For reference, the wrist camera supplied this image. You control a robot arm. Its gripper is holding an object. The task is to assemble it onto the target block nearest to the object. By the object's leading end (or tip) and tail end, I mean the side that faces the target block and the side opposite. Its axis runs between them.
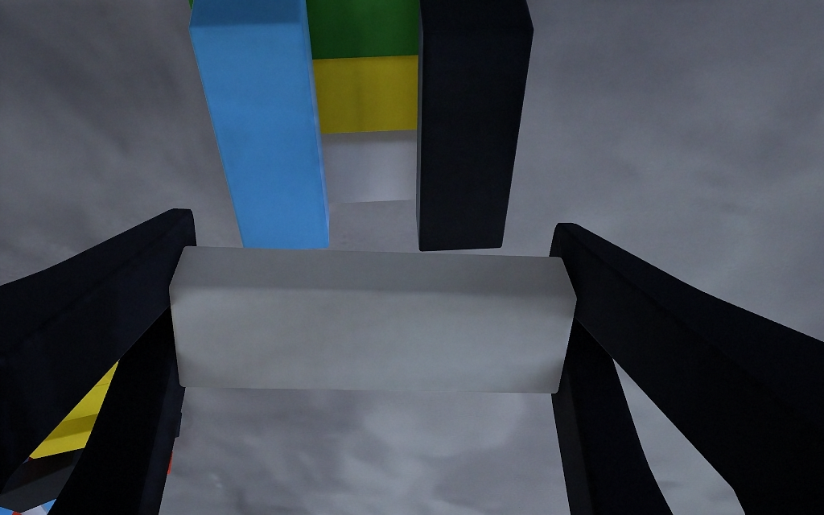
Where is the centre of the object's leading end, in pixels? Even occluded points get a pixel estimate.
(373, 299)
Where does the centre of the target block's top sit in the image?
(367, 97)
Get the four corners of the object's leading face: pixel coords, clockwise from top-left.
(183, 243), (562, 255), (544, 349), (193, 341)
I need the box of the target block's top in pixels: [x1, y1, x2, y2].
[311, 56, 419, 135]
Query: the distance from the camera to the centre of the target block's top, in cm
14.3 cm
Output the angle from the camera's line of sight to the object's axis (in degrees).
35
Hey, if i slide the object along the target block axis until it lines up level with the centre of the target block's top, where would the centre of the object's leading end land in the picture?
(365, 99)
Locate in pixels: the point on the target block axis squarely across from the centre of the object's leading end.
(375, 297)
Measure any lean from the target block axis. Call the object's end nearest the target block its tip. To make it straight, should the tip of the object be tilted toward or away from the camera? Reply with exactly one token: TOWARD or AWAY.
TOWARD
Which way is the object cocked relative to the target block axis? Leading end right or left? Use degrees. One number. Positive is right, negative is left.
1
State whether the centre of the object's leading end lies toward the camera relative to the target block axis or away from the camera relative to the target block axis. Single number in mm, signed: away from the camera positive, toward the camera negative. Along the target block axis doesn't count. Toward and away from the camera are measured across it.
0.3
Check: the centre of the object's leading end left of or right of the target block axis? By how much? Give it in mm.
0.3 mm left
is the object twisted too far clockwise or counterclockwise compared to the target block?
clockwise
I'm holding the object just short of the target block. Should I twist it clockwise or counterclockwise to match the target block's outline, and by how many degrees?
Counterclockwise, 4 degrees.
